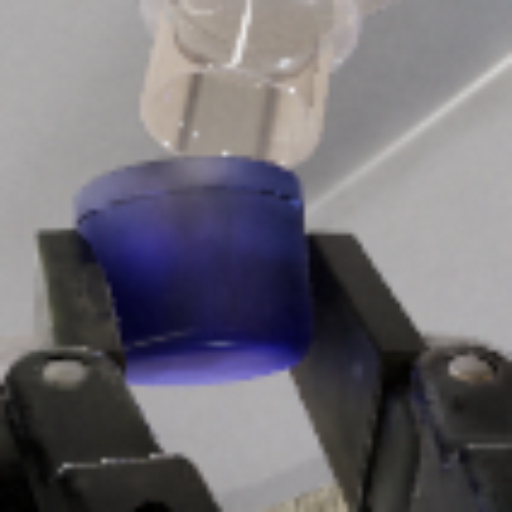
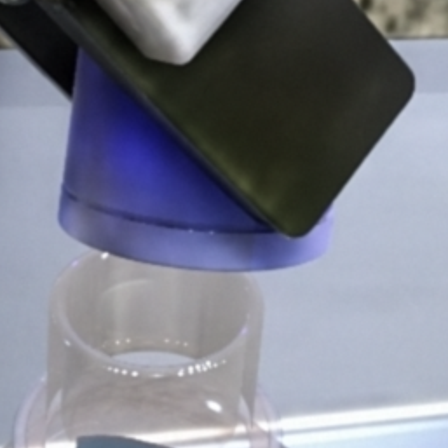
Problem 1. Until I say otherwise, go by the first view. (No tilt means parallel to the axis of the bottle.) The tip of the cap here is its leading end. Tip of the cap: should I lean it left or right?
Right.
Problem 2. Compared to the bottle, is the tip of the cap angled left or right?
Left.
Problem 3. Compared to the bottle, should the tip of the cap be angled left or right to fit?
Right.
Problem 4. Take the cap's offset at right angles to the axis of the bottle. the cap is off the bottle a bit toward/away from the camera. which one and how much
away, 1.9 mm
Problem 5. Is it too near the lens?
No
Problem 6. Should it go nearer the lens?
Yes
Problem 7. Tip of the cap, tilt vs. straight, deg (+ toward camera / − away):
14°
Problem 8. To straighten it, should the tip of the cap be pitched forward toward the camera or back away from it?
The tip should be pitched back away from the camera.
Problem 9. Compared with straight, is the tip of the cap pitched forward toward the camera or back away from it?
The tip is pitched forward toward the camera.
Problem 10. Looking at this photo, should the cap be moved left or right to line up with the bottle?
It should be moved right.
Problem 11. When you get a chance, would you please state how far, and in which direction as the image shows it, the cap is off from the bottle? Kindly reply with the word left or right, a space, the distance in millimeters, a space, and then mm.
left 3.7 mm
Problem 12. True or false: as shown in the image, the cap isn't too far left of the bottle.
False
